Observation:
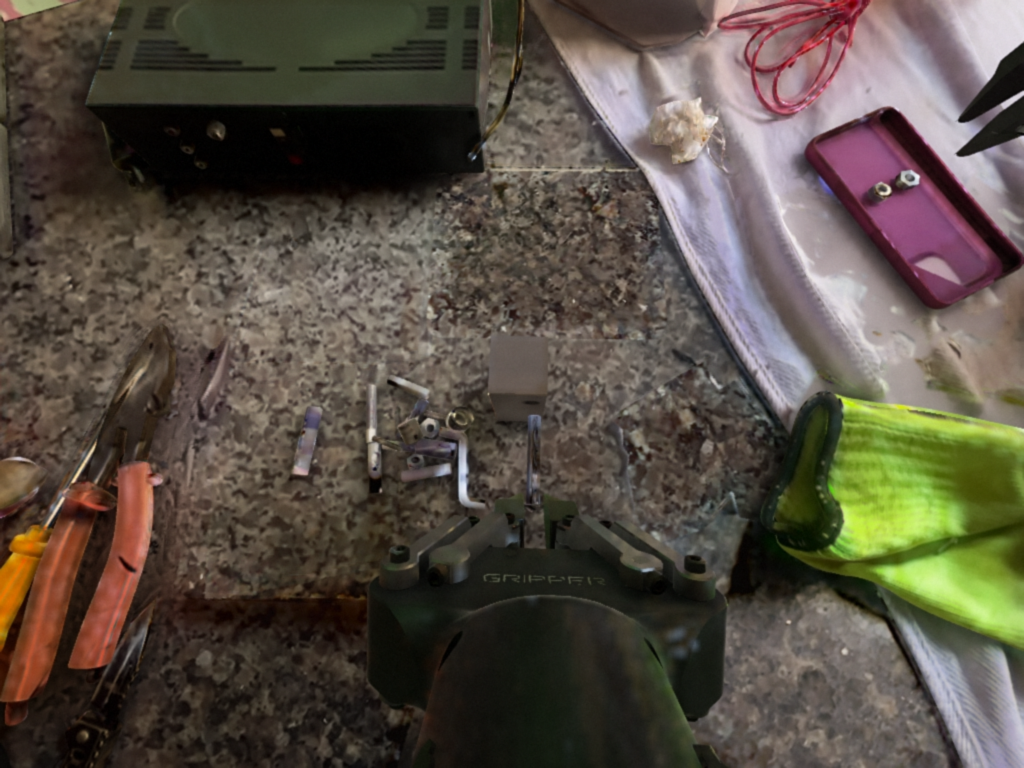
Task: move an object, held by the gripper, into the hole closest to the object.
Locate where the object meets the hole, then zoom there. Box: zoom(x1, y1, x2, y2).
zoom(480, 380, 580, 480)
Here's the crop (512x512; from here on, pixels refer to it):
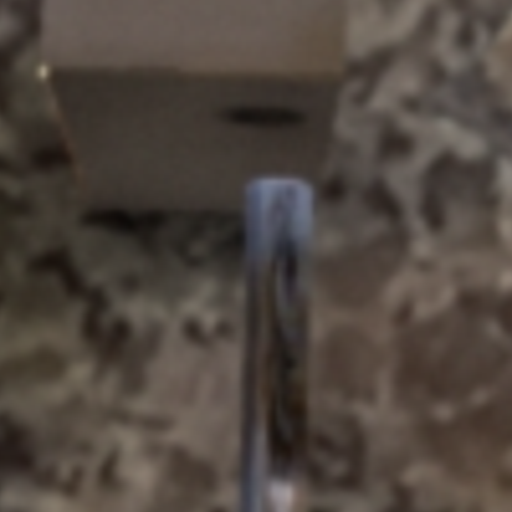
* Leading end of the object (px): (279, 184)
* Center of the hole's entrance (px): (261, 117)
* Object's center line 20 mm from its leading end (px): (275, 372)
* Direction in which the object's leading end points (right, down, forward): [0.03, -0.97, 0.26]
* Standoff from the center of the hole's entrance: 6.8 mm
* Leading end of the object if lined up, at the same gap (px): (259, 179)
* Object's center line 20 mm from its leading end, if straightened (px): (274, 371)
